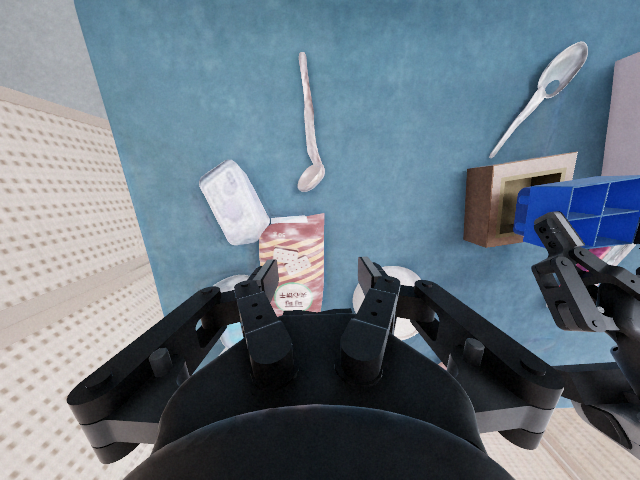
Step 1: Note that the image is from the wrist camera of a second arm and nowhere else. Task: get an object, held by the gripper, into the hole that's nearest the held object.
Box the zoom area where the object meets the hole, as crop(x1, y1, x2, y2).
crop(470, 110, 640, 280)
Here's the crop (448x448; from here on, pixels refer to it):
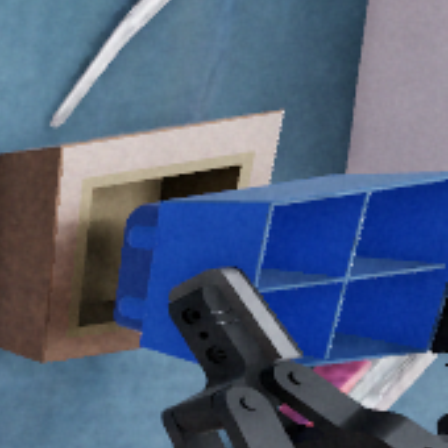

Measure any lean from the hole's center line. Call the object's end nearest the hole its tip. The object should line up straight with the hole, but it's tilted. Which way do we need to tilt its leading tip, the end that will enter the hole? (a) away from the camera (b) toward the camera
b

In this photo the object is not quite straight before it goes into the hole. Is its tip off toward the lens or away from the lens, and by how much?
Away from the lens, 4°

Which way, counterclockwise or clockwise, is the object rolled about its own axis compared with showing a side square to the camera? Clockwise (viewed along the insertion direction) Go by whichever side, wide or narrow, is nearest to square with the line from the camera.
Counterclockwise
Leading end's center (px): (187, 260)
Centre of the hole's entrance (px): (156, 249)
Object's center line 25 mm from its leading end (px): (253, 268)
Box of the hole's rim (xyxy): [77, 164, 241, 327]
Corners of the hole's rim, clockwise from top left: (92, 188), (241, 164), (215, 306), (77, 327)
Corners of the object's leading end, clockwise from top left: (126, 206), (271, 184), (245, 312), (111, 329)
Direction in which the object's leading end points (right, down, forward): [0.06, -0.29, 0.96]
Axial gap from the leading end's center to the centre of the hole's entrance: 12.9 mm
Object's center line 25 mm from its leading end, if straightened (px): (258, 267)
